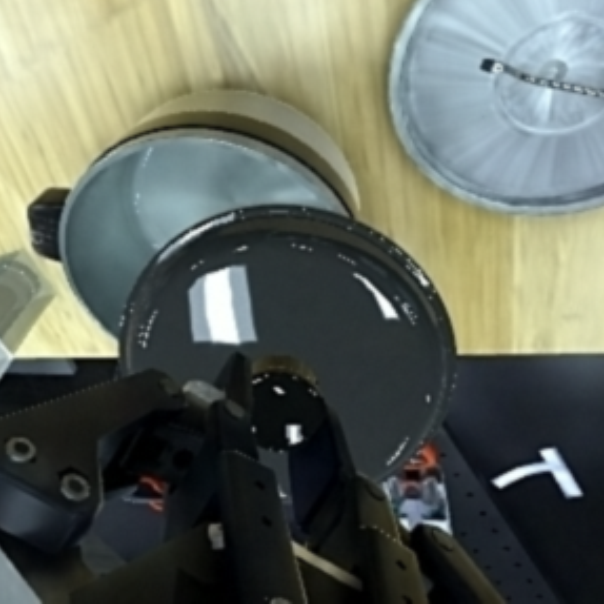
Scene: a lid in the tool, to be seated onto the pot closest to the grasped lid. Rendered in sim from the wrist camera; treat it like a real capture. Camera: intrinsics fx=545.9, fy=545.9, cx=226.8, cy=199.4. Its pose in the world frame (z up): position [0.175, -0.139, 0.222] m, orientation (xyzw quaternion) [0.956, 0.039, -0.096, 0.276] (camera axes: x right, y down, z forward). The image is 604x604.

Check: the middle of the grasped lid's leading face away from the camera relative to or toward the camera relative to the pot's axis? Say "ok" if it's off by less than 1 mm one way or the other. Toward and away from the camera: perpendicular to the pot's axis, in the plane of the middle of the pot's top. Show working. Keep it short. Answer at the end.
Leading end at (281, 363), pot at (205, 280)
Gap along the axis ≈ 22.0 mm
Pushed straight on, it lands at (287, 321)
Its miss has a component of 17.7 px away from the camera
Scale that way ≈ 1.87 px/mm
Offset = 17.7 / 1.87 = 9.5 mm
Answer: away
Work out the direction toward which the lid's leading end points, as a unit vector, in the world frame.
[-0.06, -0.28, -0.96]
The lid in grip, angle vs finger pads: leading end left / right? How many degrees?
0°
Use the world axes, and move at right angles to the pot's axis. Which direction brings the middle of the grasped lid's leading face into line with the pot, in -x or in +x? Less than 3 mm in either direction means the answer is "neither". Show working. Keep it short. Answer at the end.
Move right ≈ -35.5 mm, along [0.99, -0.15, 0.00]
Move away from the camera ≈ -9.5 mm, along [-0.15, -0.99, 0.00]
x: -35.5 × 0.99 + -9.5 × -0.15 = -33.7 mm
Answer: -x
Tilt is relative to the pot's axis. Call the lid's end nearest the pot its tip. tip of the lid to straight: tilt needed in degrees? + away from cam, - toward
-17°
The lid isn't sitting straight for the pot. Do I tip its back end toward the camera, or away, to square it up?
Away
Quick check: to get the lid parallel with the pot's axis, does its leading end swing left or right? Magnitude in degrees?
right, 1°
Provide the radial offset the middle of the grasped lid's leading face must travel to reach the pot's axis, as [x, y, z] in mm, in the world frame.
[-33.7, 14.6, 0.0]
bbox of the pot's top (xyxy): [57, 137, 366, 388]
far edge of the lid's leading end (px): (244, 492)
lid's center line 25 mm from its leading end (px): (278, 407)
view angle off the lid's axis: 32°
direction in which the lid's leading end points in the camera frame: [0.13, -0.27, 0.95]
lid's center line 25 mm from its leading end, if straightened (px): (271, 422)
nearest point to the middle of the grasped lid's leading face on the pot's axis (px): (190, 319)
